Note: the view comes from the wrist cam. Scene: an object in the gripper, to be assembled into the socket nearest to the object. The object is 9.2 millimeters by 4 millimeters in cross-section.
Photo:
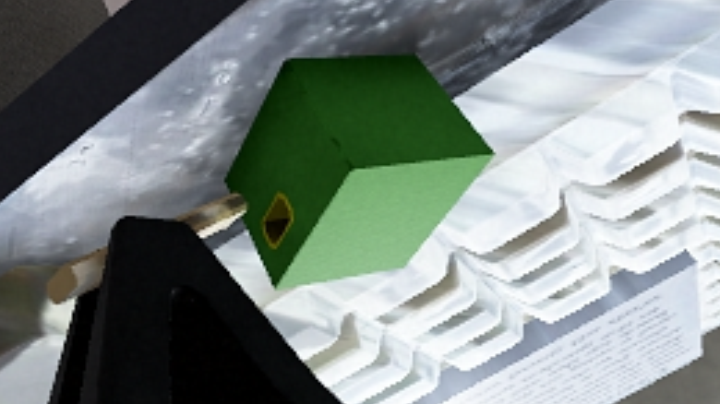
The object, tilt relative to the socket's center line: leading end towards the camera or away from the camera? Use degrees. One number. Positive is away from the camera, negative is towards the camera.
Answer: 20
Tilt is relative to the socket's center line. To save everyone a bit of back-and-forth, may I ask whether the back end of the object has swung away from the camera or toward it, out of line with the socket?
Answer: Toward
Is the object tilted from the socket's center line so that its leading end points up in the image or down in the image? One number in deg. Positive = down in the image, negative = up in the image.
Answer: -11
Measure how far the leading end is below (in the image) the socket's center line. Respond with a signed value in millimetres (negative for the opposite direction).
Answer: -3.4
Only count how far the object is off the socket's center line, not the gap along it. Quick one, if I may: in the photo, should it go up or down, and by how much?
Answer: Down, 3.4 mm
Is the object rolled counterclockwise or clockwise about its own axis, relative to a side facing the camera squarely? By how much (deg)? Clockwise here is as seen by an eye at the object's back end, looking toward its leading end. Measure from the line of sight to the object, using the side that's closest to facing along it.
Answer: Unclear from this view: somewhere between 6° counterclockwise and 34° counterclockwise. A closer look or another angle would help.
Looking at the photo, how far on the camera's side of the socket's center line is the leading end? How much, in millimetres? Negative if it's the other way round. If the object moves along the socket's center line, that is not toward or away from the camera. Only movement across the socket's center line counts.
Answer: 5.7
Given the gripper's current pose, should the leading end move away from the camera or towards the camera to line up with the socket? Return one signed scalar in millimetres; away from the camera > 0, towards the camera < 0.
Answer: 5.7
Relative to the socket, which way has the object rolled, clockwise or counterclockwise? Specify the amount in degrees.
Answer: Hard to tell from this view: probably between 20° clockwise and 7° counterclockwise. A closer look or another angle would help.
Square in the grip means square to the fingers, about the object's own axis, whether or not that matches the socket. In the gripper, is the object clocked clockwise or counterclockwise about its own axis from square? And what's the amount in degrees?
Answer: Can't tell exactly from this view: somewhere between 26° clockwise and 2° counterclockwise. I'd look again from closer, or from another side.
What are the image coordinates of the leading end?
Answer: [231, 209]
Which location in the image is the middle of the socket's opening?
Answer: [276, 221]
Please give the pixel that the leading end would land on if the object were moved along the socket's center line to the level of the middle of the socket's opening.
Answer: [288, 202]
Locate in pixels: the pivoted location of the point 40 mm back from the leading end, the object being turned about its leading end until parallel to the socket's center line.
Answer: [38, 234]
